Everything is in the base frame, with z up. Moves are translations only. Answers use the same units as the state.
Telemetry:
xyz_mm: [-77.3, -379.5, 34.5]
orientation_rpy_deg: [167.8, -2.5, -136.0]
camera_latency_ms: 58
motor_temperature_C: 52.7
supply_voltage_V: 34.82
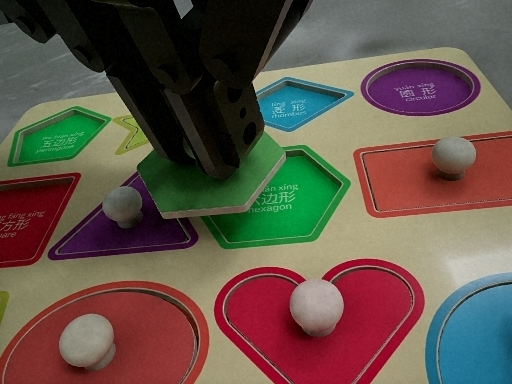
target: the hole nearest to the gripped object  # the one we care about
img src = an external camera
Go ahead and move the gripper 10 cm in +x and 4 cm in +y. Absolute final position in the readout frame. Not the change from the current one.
[22.7, -339.5, 34.5]
